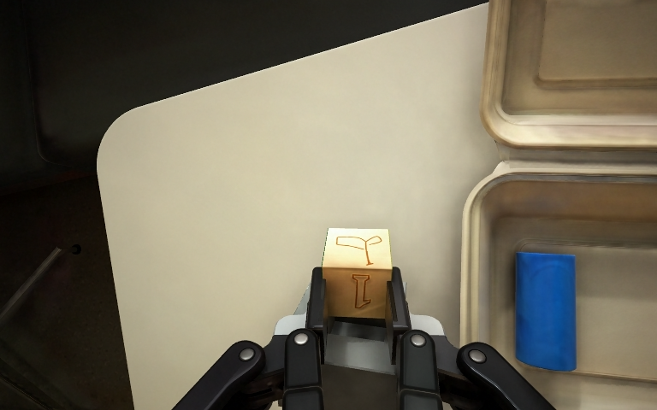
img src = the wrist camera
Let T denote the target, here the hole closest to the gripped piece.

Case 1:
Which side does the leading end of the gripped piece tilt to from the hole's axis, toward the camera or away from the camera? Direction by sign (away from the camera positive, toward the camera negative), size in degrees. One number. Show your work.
If it were straight, the gripped piece would be seen about 55° from end-on
It's seen about 46° from end-on
Its back end leans 55 - 46 = 9° toward the camera, so its leading end points away from the camera
So: 9
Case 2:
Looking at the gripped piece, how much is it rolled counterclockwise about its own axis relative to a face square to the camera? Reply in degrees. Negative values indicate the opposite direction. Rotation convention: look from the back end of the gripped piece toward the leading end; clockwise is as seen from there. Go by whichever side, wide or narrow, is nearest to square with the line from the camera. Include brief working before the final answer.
Across its leading end, its midline runs from (327, 293) to (387, 296)
Square to the camera, that would run from (327, 294) to (387, 295)
So it's rolled about 2° clockwise
So: -2
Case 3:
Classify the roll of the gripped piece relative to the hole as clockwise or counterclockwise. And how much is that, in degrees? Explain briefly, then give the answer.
Across its leading end, its midline runs from (327, 293) to (387, 296)
Matched to the hole, that would run from (328, 290) to (387, 299)
So it's rolled about 8° counterclockwise
So: Counterclockwise, 8°
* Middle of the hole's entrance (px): (356, 316)
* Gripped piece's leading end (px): (357, 295)
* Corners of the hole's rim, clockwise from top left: (334, 294), (390, 301), (384, 341), (319, 332)
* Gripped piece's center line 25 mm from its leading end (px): (357, 254)
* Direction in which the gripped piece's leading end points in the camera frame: [0.04, 0.87, 0.50]
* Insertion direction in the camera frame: [0.03, 0.93, 0.37]
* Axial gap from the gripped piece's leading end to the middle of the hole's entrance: 12.9 mm
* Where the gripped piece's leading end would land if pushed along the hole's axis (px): (357, 316)
